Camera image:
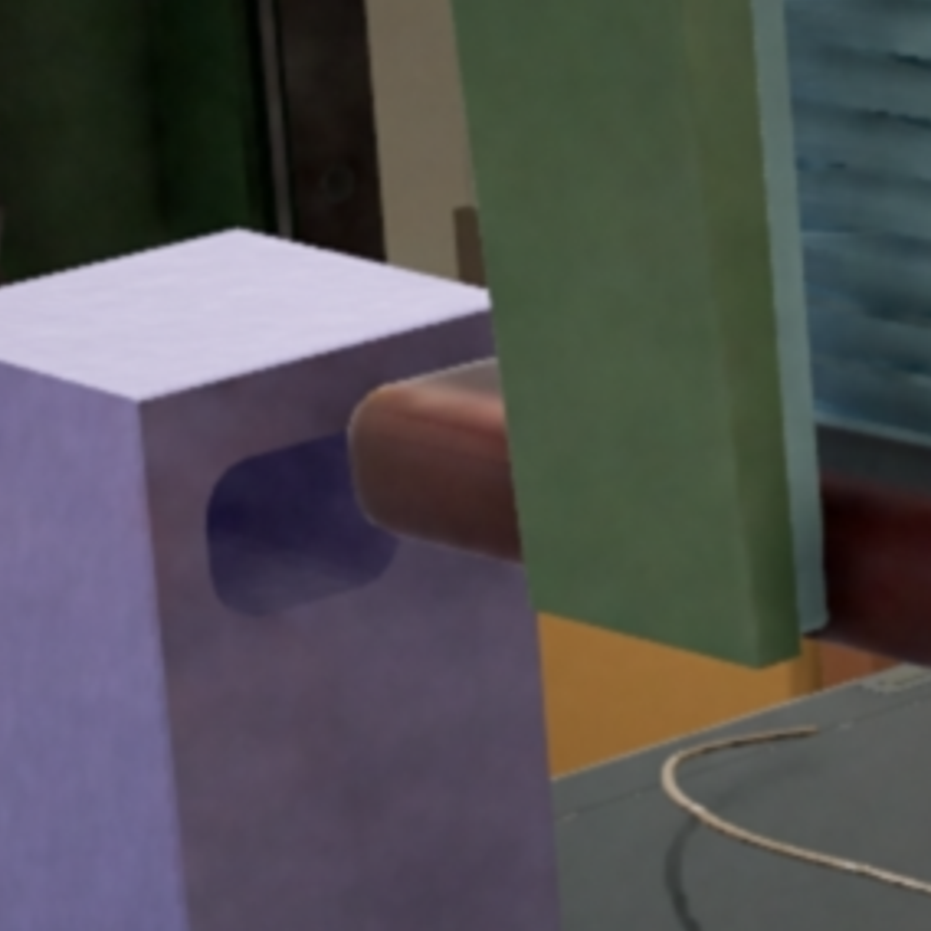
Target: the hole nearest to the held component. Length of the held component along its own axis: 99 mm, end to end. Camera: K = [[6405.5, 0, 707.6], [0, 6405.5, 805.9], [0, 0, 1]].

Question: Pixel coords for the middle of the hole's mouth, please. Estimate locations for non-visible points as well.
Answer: (304, 523)

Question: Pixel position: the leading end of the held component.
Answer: (418, 439)

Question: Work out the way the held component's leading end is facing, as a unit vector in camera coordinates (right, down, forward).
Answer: [-0.63, -0.18, 0.75]

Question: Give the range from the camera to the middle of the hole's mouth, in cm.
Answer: 46.2 cm

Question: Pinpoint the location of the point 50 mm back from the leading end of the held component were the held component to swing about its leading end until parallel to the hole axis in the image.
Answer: (885, 569)

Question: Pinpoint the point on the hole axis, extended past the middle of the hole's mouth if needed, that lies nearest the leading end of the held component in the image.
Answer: (392, 549)

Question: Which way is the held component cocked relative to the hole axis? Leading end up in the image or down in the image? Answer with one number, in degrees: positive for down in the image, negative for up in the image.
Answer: +1.6

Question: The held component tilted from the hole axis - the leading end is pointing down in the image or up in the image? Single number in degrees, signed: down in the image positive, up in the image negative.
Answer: +1.6

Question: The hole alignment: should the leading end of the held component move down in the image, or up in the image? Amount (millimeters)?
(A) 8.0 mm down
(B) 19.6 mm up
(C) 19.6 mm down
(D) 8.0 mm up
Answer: A

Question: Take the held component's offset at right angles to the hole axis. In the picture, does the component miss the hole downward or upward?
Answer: It misses upward in the picture.

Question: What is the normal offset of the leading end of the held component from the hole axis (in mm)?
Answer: 8.0 mm
